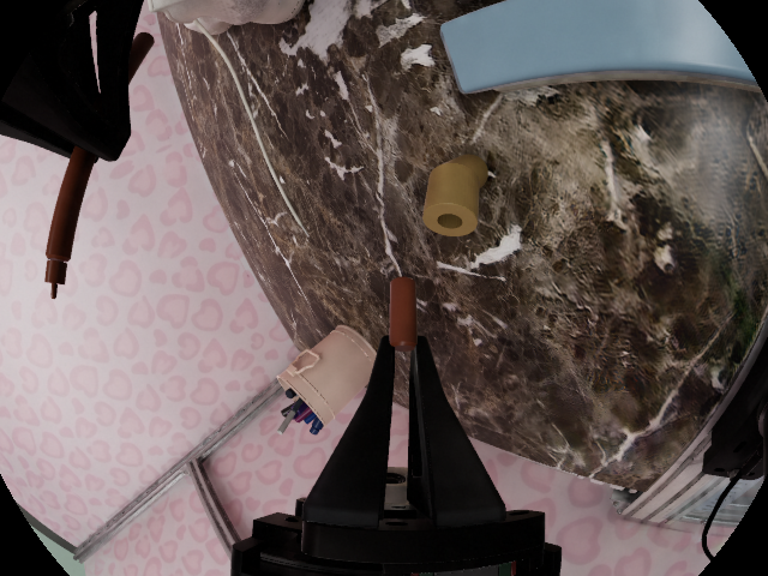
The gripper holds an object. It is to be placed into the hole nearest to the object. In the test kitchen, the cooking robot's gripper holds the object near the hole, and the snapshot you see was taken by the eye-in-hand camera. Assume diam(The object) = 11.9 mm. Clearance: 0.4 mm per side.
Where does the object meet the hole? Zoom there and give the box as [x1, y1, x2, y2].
[310, 170, 540, 400]
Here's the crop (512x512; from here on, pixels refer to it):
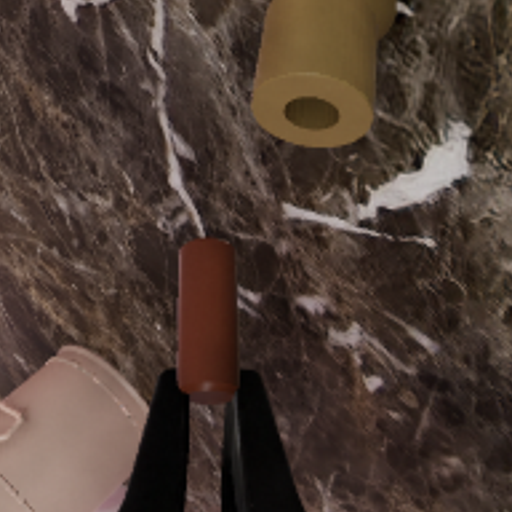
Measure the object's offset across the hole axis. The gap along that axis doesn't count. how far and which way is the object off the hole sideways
18 mm left
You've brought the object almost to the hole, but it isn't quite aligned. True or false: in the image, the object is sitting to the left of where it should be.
True
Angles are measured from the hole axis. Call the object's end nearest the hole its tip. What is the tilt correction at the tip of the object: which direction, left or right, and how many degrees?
Right, 11°
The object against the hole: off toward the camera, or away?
away
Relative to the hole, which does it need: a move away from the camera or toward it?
toward
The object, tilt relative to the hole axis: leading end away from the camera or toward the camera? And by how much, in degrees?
Away, 7°
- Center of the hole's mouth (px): (311, 114)
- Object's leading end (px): (207, 248)
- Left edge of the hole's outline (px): (283, 109)
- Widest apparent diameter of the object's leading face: 57 px
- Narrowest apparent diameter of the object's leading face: 28 px
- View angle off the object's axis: 61°
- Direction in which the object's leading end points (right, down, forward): [0.02, -0.88, 0.47]
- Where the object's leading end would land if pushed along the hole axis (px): (234, 110)
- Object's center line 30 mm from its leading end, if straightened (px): (178, 389)
